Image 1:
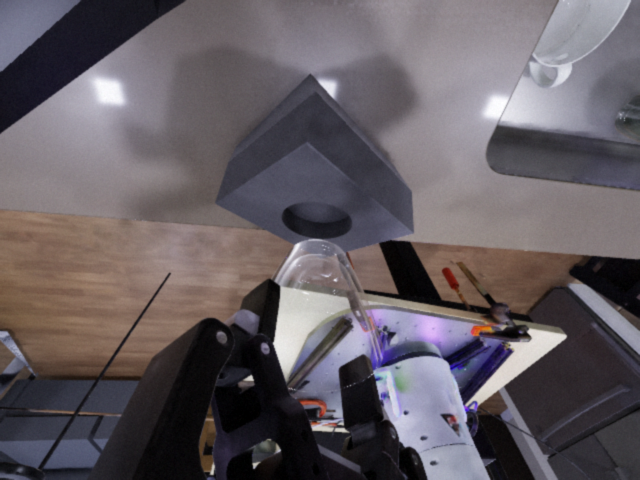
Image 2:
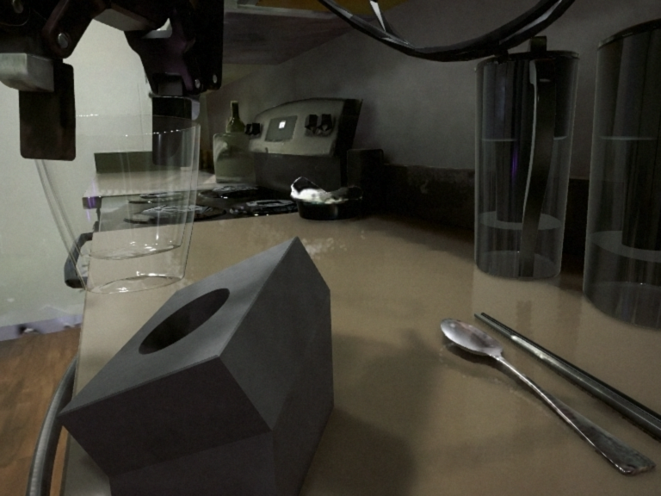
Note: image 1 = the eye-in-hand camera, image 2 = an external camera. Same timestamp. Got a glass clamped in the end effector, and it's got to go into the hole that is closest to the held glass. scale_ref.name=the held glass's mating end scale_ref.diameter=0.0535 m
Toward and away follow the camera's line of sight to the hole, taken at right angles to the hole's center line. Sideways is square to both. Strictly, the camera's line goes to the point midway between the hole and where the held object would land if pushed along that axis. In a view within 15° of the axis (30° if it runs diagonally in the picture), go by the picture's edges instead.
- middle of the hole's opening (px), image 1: (316, 222)
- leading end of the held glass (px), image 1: (315, 263)
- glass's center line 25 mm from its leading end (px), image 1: (315, 287)
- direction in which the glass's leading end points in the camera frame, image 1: [0.01, -0.59, 0.81]
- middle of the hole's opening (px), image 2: (184, 319)
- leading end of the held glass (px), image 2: (136, 284)
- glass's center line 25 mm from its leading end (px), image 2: (130, 234)
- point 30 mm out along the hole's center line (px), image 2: (151, 272)
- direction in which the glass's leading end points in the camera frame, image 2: [0.05, 0.99, 0.15]
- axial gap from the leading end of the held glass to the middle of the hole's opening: 29.5 mm
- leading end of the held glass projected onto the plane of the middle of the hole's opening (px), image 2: (170, 331)
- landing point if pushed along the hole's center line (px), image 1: (320, 228)
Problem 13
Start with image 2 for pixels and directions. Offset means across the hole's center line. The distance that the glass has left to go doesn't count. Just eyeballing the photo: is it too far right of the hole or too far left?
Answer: It's too far left.
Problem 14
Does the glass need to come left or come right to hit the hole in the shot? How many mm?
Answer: Right, 9.1 mm
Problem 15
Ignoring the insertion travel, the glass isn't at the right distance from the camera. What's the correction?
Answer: Move it farther from the camera.
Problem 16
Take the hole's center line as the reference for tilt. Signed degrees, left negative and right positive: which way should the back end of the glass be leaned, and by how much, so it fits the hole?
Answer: -27°
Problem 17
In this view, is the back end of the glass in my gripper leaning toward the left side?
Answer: No
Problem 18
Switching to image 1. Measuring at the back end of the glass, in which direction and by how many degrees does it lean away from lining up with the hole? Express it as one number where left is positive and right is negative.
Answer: -3°
